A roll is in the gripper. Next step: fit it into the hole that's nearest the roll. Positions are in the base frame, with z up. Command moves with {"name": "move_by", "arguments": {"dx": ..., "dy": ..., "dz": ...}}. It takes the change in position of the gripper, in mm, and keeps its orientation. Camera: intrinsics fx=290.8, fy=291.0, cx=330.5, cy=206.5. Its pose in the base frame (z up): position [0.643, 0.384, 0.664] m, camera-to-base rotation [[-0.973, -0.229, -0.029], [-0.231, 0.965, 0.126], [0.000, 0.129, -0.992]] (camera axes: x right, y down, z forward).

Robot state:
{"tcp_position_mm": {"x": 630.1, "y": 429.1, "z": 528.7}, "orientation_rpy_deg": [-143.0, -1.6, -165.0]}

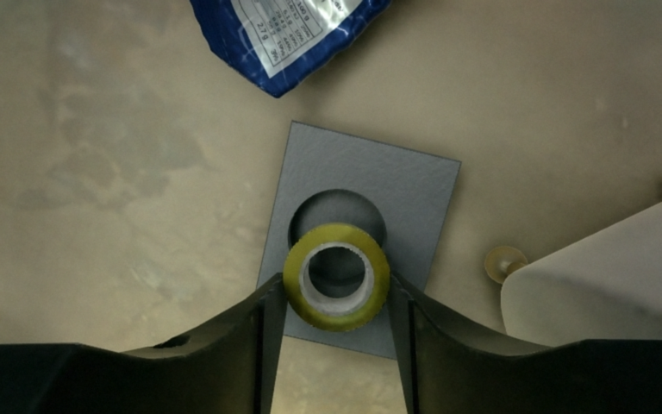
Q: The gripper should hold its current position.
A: {"name": "move_by", "arguments": {"dx": 0.0, "dy": 0.0, "dz": 0.0}}

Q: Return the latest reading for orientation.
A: [-143.0, -1.6, -165.0]
